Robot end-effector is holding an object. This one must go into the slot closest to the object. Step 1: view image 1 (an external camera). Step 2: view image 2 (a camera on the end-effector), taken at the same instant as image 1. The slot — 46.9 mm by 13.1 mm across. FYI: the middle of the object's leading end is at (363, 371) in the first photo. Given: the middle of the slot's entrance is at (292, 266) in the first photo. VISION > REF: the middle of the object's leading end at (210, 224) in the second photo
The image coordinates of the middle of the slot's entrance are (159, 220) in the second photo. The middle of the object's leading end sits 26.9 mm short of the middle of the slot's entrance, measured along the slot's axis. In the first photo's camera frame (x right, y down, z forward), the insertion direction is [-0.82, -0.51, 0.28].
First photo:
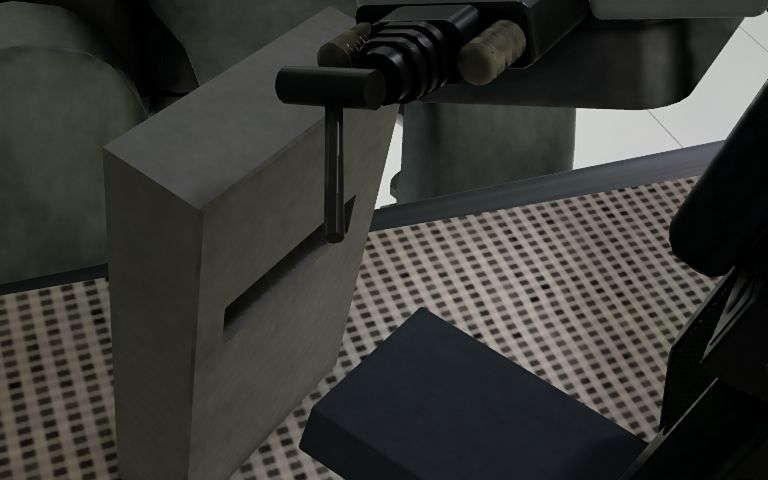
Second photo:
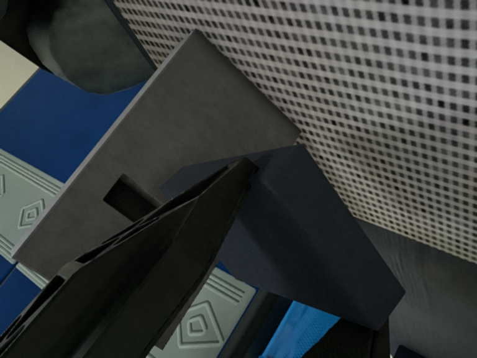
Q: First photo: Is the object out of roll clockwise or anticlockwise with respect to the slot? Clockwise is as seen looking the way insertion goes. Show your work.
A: Across its leading end, its midline runs from (356, 390) to (371, 351)
Matched to the slot, that would run from (359, 387) to (367, 354)
So it's rolled about 12° clockwise
So: clockwise
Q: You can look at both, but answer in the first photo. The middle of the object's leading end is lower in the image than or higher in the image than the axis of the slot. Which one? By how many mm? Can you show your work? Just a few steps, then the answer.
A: Leading end at (363, 371), slot at (292, 266)
Gap along the axis ≈ 26.9 mm
Pushed straight in, it lands at (265, 305)
Its miss has a component of 47.1 px toward the bottom of the picture
Scale that way ≈ 4.49 px/mm
Offset = 47.1 / 4.49 = 10.5 mm
So: lower, 10.5 mm
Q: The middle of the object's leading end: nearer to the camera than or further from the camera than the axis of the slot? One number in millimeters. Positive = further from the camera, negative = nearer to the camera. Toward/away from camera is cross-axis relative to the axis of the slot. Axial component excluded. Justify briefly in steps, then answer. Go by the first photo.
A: The first photo: leading end at (363, 371), slot at (292, 266)
The second photo: leading end at (210, 224), slot at (159, 220)
Let g be the gap along the axis, d the offset away from the first photo's camera, and s the offset downward in the first photo
s ≈ 10.5 mm
In the first photo it looks 25.1 mm out along the axis: 0.94 g + 0.34 d - 0.01 s = 25.1
In the second photo it looks -1.9 mm across the axis (down is positive): -0.98 d - 0.19 s = -1.9
Solving: g = 26.8 mm, d = -0.1 mm
So: -0.1
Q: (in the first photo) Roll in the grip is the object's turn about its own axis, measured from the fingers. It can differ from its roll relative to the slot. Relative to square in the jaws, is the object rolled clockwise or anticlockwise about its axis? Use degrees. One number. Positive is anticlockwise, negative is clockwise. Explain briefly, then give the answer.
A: Across its leading end, its midline runs from (356, 390) to (371, 351)
Square in the fingers, that would run from (357, 389) to (369, 352)
So it's rolled about 6° clockwise
So: -6
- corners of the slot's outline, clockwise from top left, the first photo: (225, 308), (356, 193), (347, 232), (221, 347)
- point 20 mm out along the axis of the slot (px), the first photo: (364, 313)
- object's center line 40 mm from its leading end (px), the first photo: (523, 477)
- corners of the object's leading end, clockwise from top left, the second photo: (157, 188), (182, 165), (257, 256), (235, 279)
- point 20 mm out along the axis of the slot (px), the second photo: (176, 223)
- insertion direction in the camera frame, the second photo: [-0.46, 0.03, 0.89]
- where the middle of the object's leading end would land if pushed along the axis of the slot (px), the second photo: (183, 220)
